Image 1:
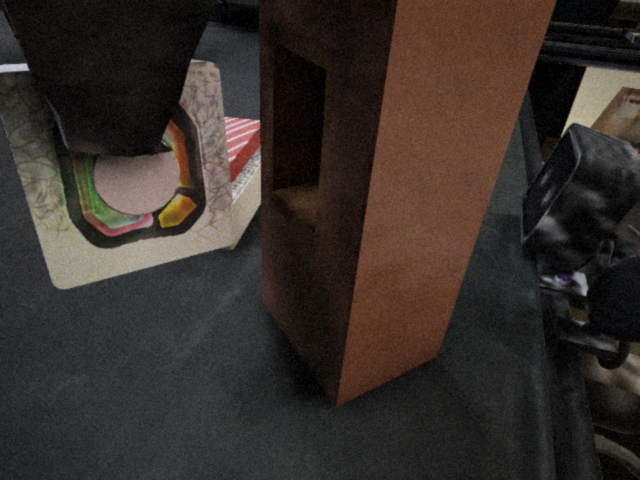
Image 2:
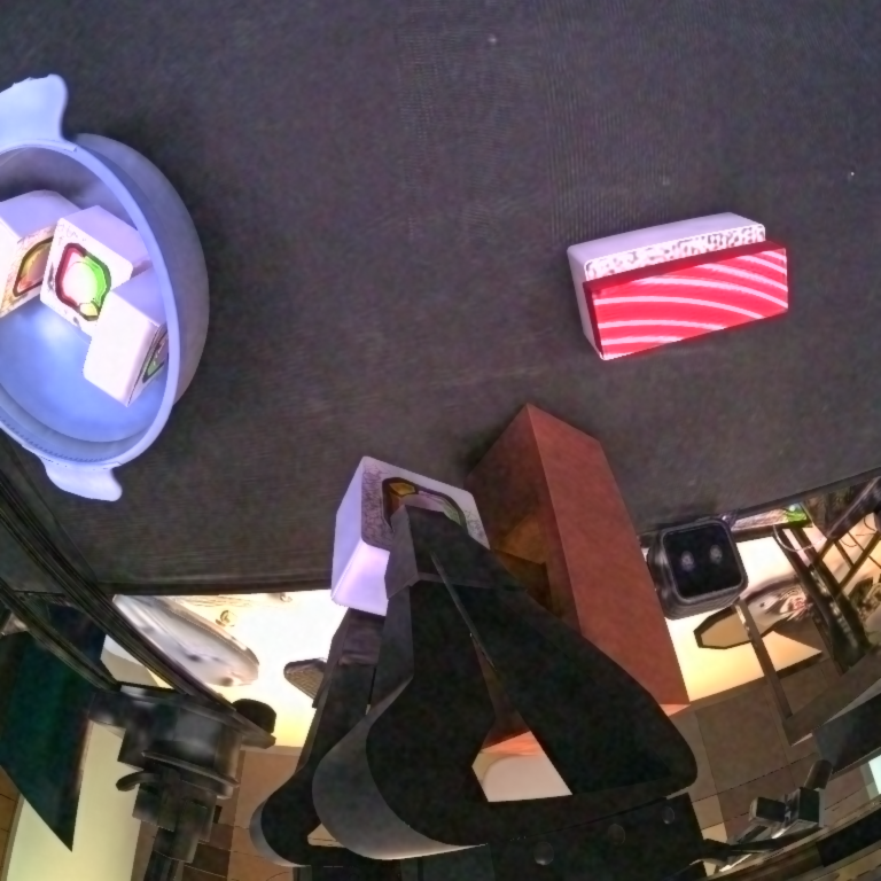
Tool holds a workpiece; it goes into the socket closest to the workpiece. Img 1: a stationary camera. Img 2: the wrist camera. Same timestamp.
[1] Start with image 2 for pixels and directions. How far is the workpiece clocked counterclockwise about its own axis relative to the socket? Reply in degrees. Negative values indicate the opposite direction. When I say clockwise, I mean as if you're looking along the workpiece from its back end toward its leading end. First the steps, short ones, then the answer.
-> Across its leading end, its midline runs from (449, 582) to (484, 531)
Matched to the socket, that would run from (448, 577) to (486, 537)
So it's rolled about 12° counterclockwise
Answer: 12
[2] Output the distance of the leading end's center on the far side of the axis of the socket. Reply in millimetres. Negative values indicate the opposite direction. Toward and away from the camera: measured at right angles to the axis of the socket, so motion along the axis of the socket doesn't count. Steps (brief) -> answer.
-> Image 2: leading end at (466, 558), socket at (520, 577)
Image 1: leading end at (209, 150), socket at (295, 141)
Let g be the gap along the axis, d the offset away from image 2's camera, and s the offset downward in image 2
s ≈ -0.5 mm
In image 2 it looks 16.7 mm out along the axis: 0.83 g + 0.55 d = 16.7
In image 1 it looks -1.5 mm across the axis (down is positive): 0.93 d - 0.36 s = -1.5
Solving: g = 21.3 mm, d = -1.8 mm
Answer: -1.8
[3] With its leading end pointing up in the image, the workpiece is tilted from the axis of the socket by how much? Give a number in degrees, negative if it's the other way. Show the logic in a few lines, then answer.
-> Leading end at (466, 558)
30 mm back along its center line: (370, 530)
If it were straight, that would be at (372, 525)
The difference has a component of 5.5 px down in the image
At about 3.66 px/mm, that's 5.5 / 3.66 = 1.5 mm
Its back end leans asin(1.5 / 30) = 3° that way, so its leading end points up in the image
Answer: 3
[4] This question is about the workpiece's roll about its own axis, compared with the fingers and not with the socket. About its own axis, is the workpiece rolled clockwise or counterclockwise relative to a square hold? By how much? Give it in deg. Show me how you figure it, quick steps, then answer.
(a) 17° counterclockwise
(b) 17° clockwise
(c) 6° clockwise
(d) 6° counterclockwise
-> Across its leading end, its midline runs from (449, 582) to (484, 531)
Square in the fingers, that would run from (449, 580) to (485, 534)
So it's rolled about 6° counterclockwise
Answer: d
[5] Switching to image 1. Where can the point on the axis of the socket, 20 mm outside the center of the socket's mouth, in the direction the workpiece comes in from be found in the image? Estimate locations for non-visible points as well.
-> (217, 155)
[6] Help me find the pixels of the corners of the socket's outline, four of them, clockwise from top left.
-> (273, 41), (327, 70), (315, 234), (272, 190)
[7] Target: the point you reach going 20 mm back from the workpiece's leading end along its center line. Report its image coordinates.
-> (117, 164)
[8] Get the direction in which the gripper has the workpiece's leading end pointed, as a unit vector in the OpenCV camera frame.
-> [0.83, -0.24, 0.49]
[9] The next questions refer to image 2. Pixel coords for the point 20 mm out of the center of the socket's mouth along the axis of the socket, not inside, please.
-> (466, 560)
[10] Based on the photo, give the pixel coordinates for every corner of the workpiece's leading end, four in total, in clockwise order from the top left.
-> (472, 493), (500, 580), (459, 631), (441, 542)
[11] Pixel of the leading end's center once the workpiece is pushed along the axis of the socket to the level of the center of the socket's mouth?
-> (523, 577)
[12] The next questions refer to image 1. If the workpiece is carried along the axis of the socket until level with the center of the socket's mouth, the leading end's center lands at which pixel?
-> (291, 135)
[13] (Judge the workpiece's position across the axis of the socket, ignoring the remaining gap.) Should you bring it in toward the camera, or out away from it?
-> In toward the camera
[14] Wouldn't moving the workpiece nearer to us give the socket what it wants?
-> Yes
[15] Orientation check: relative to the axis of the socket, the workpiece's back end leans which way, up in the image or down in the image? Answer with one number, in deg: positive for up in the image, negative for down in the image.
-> 1
